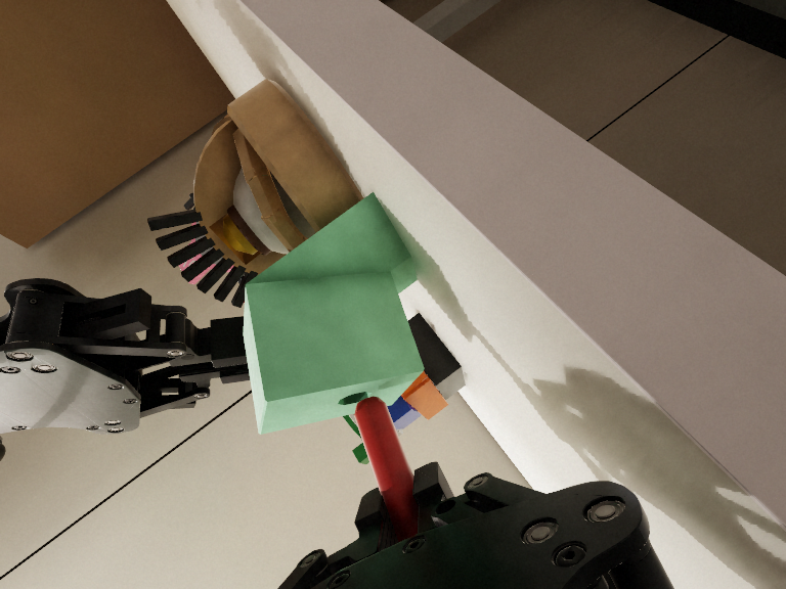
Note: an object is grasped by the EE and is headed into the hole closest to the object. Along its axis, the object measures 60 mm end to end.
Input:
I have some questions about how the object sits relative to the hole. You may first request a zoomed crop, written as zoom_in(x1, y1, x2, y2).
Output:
zoom_in(300, 340, 500, 540)
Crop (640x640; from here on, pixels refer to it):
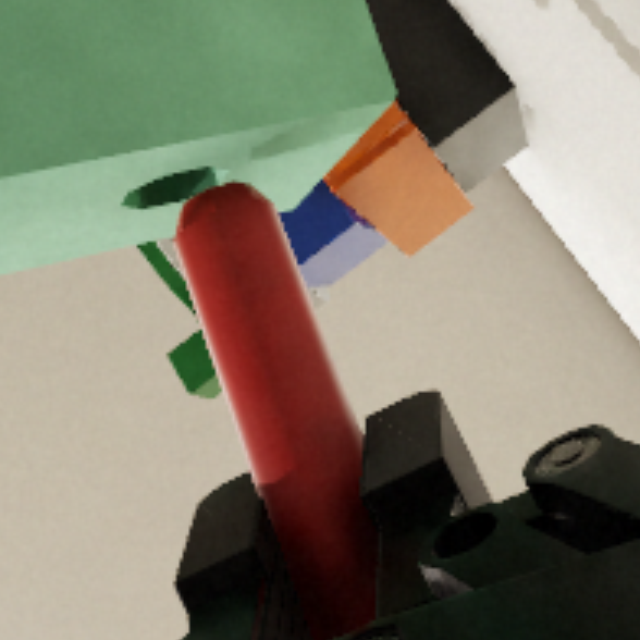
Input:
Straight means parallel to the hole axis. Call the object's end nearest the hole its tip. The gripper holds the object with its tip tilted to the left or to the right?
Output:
The tip is tilted to the left.
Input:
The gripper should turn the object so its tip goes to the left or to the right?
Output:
So the tip goes to the right.
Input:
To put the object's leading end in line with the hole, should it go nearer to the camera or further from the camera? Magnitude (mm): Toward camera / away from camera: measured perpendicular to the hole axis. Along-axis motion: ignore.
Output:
further, 2.7 mm
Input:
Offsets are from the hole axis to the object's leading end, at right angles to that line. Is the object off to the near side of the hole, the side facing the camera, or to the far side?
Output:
near
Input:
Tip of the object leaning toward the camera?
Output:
No
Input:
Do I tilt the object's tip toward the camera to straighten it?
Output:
Yes.
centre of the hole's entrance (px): (174, 188)
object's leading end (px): (214, 197)
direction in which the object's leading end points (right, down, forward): [-0.36, -0.80, 0.48]
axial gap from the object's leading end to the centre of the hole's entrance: 2.7 mm
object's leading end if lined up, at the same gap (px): (181, 213)
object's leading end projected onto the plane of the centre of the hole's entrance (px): (207, 171)
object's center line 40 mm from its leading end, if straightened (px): (333, 630)
